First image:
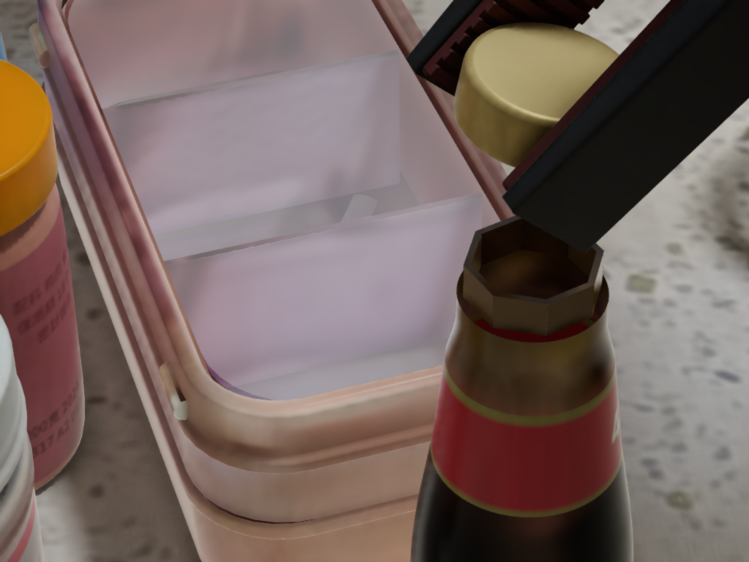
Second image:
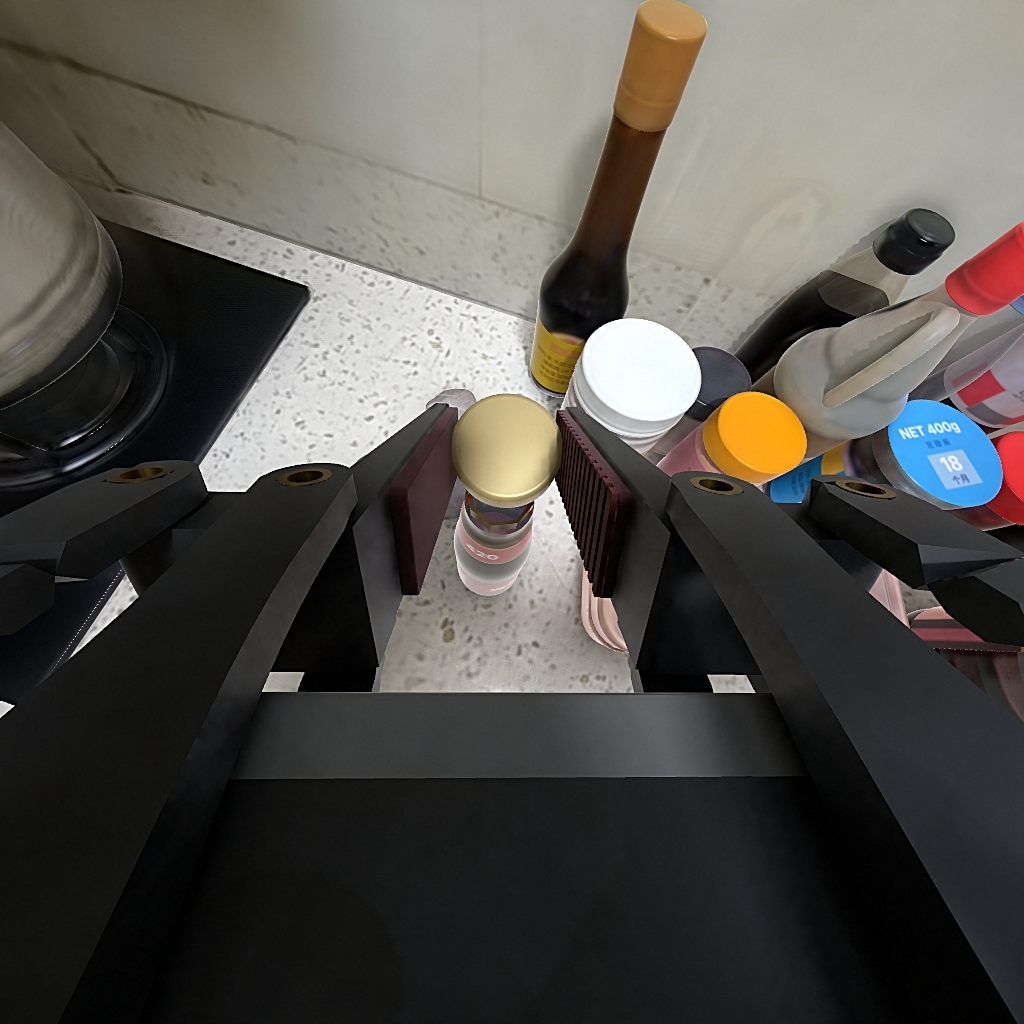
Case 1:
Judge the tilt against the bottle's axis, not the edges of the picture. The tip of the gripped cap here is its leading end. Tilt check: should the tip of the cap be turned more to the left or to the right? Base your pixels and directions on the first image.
right

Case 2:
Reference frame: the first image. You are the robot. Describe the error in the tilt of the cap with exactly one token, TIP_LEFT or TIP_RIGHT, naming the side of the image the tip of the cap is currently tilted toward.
TIP_LEFT

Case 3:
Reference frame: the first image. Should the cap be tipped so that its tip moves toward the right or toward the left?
Its tip should move toward the right.
